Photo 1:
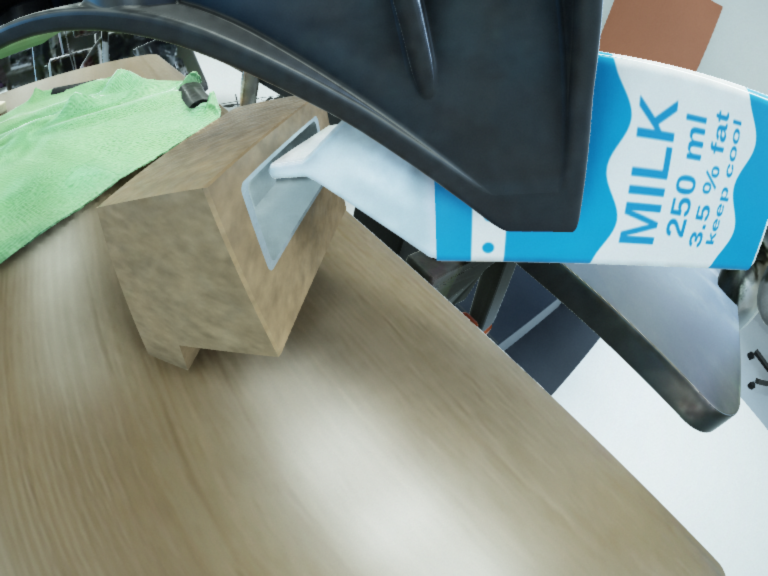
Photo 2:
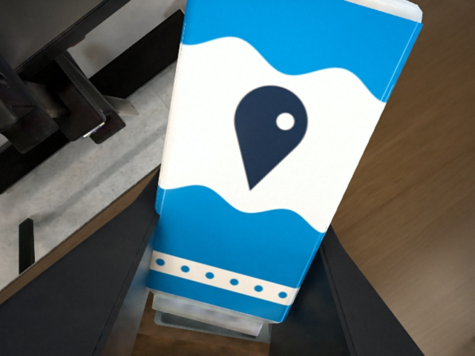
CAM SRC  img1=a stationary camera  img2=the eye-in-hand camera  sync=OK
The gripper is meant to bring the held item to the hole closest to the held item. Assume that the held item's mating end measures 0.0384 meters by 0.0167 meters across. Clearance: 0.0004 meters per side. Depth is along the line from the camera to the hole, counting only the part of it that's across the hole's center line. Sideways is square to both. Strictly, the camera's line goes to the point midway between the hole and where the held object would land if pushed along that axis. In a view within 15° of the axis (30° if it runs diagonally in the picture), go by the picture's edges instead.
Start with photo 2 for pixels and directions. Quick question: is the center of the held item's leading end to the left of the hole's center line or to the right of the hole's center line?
Left
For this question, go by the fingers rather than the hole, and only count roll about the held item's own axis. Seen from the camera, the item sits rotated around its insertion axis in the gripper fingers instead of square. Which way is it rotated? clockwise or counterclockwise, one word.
clockwise
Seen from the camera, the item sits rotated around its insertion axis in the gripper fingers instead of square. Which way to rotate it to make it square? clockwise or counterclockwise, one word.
counterclockwise
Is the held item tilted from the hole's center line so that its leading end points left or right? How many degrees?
1° right
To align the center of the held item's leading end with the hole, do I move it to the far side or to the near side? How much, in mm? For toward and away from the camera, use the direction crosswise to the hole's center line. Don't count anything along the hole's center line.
7.2 mm to the far side
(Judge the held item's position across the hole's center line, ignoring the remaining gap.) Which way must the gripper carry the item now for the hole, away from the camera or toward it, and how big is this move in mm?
Away from the camera, 7.2 mm.
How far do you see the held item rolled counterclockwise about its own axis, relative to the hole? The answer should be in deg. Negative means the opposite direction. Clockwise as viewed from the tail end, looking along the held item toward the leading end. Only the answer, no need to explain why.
-7
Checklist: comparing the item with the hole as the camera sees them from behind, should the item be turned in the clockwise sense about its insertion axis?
No
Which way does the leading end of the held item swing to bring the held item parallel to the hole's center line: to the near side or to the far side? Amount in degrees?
0°
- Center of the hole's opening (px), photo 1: x=295, y=180
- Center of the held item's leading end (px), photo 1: x=302, y=147
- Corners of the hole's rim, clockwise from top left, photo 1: x=245, y=185, x=314, y=118, x=327, y=177, x=273, y=263
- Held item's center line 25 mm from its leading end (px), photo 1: x=412, y=139
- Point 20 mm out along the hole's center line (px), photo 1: x=381, y=174
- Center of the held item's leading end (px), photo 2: x=205, y=321
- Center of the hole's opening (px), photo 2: x=217, y=311
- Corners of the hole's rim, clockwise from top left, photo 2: x=167, y=284, x=266, y=301, x=270, y=341, x=159, y=323
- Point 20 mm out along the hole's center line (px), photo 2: x=230, y=272
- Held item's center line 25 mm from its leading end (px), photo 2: x=220, y=268
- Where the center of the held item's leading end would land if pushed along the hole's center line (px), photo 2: x=204, y=324
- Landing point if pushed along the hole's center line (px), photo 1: x=296, y=147
